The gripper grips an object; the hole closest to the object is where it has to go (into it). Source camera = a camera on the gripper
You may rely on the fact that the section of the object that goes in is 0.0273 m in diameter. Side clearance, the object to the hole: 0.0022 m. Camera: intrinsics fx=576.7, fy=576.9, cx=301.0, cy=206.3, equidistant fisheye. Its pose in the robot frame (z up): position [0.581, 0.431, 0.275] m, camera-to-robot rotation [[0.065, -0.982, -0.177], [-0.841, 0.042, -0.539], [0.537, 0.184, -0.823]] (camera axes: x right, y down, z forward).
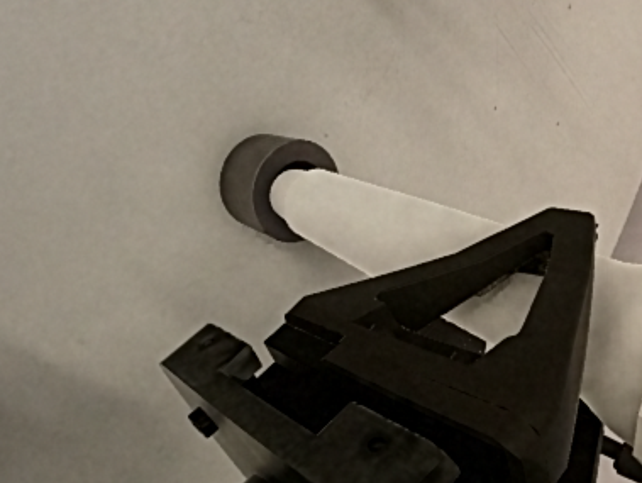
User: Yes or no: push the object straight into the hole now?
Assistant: No. Swing the object's tail end 3° toward the top of the picture and 4° further from the camera, pivoting on its leading end. Move the object 0.2 cm toward the top of the picture and 0.6 cm further from the camera. Then guide it straight in.

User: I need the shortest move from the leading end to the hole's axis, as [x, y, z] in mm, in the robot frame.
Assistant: [-0.1, -6.2, 0.0]

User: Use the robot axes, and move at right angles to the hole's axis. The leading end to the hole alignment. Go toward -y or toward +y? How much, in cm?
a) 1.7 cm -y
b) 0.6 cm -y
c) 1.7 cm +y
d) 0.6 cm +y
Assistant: b

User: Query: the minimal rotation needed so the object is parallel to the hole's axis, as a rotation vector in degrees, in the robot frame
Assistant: [4, 2, 0]

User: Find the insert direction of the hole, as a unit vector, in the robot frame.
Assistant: [0.00, 0.00, -1.00]

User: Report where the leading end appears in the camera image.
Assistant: [291, 193]

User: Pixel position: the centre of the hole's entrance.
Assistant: [298, 192]

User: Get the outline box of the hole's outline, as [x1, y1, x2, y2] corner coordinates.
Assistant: [270, 160, 324, 223]

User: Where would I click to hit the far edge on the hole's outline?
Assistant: [322, 199]

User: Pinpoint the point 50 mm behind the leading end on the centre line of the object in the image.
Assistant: [346, 217]

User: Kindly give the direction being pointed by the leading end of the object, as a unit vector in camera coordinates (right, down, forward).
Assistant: [-0.47, -0.21, 0.86]

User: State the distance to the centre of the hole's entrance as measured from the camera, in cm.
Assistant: 28.7 cm

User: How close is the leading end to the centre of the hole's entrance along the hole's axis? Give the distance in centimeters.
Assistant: 0.4 cm

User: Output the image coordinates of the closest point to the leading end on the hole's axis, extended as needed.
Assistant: [302, 193]

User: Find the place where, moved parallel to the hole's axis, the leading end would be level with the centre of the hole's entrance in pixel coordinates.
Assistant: [287, 192]

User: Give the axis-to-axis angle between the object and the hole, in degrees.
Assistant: 5°
